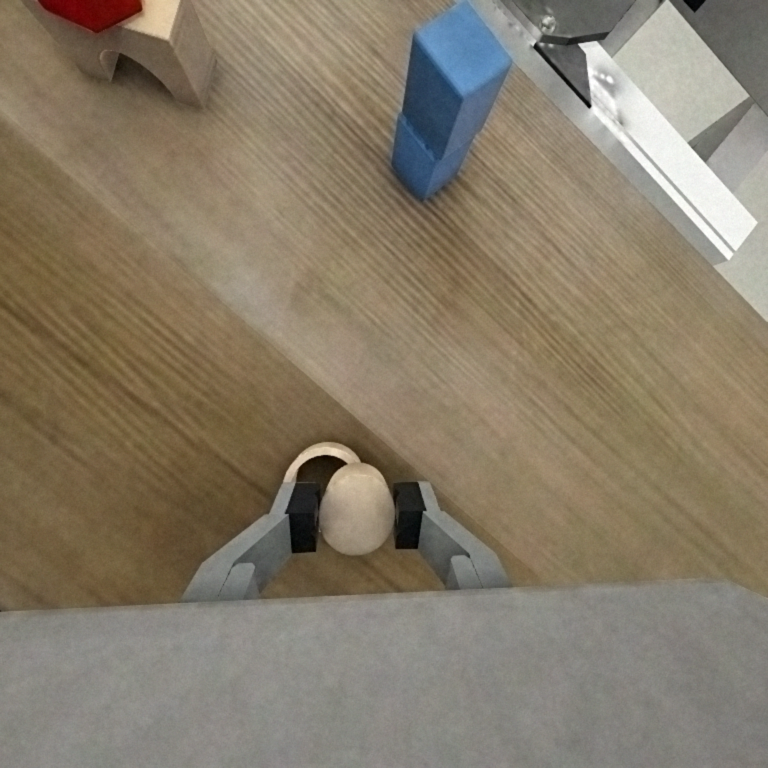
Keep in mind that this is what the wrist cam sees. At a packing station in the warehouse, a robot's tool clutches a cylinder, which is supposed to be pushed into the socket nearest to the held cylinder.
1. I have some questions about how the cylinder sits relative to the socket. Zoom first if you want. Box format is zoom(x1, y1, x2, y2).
zoom(300, 380, 530, 610)
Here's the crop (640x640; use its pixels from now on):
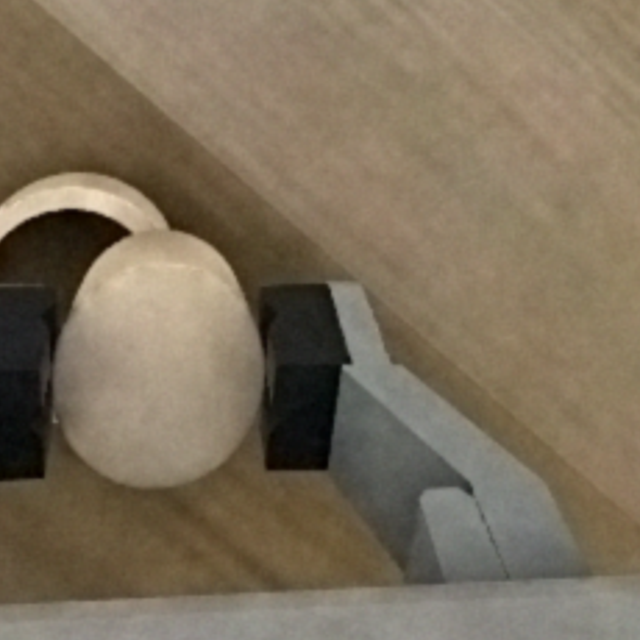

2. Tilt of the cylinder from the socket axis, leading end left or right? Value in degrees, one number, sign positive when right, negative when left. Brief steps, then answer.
Leading end at x=159, y=314
20 mm back along its center line: x=159, y=353
If it were straight, that would be at x=160, y=367
The difference has a component of 2.7 px left
At about 6.81 px/mm, that's 2.7 / 6.81 = 0.4 mm
Its tail end leans asin(0.4 / 20) = 1° that way, so its leading end points right
=> +1

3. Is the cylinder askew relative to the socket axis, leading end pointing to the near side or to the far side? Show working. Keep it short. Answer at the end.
If it were straight, the cylinder would be seen about 21° from end-on
It's seen about 15° from end-on
Its tail end leans 21 - 15 = 6° to the near side, so its leading end points to the far side
=> Far side

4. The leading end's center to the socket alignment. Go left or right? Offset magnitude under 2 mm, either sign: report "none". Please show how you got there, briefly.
Leading end at x=159, y=314, socket at x=67, y=304
Gap along the axis ≈ 2.3 mm
Pushed straight in, it lands at x=159, y=309
Its miss has a component of 91.6 px right
Scale that way ≈ 5.71 px/mm
Offset = 91.6 / 5.71 = 16.0 mm
=> Left

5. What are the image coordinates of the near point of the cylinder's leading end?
x=172, y=228

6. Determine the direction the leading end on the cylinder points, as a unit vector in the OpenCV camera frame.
[-0.10, 0.13, 0.99]
